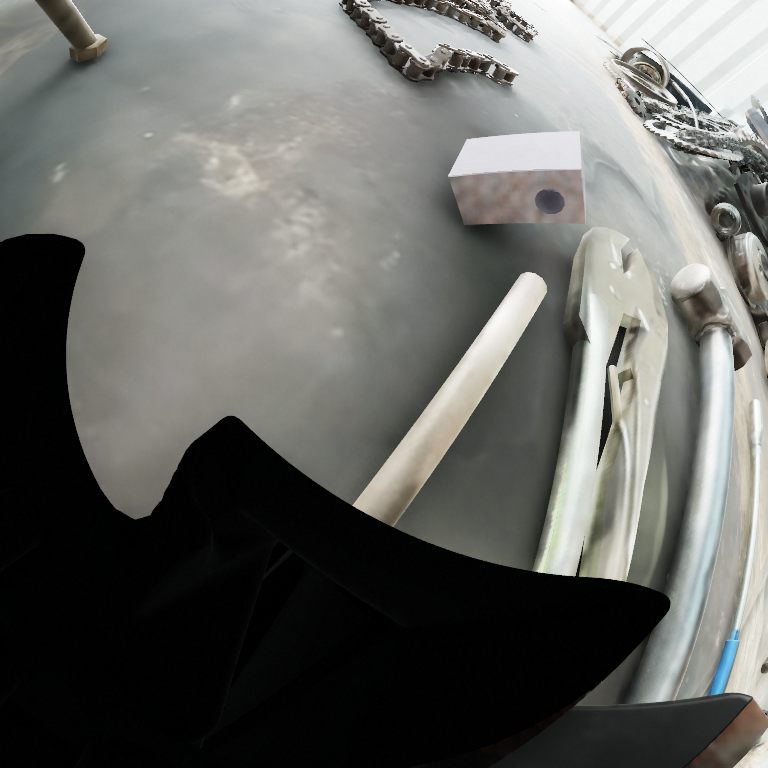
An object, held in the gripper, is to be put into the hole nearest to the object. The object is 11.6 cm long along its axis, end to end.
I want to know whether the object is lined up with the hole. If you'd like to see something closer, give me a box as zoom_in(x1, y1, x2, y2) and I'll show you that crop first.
zoom_in(370, 110, 660, 400)
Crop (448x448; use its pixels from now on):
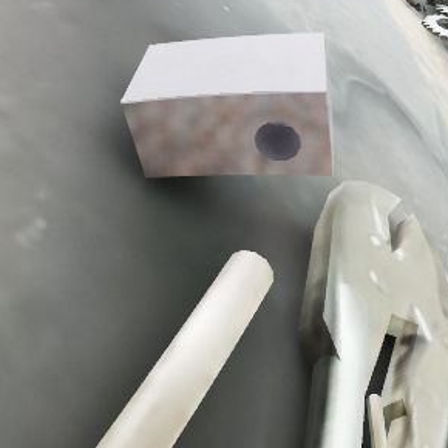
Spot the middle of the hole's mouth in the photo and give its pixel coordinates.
(277, 141)
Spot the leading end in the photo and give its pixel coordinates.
(252, 267)
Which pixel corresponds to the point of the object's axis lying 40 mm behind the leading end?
(163, 404)
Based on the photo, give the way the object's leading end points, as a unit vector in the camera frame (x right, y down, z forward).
[0.59, -0.71, 0.38]
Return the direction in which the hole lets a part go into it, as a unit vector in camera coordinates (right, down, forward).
[0.35, -0.84, 0.42]
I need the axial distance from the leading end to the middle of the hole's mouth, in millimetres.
36.1 mm
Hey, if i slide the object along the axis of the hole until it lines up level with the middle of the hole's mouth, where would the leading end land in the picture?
(268, 167)
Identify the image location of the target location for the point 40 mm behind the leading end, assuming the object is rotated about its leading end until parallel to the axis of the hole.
(219, 434)
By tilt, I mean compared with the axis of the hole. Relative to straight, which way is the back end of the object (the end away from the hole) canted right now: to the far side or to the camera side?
Camera side
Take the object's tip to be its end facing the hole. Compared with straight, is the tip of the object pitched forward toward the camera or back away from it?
The tip is pitched back away from the camera.
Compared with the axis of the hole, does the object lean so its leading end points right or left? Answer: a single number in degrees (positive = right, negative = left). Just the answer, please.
15
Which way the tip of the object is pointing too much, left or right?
It points too much to the right.
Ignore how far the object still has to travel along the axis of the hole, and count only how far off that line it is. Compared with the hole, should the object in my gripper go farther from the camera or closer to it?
It should go closer to the camera.
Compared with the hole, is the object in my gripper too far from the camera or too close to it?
It's too far from the camera.
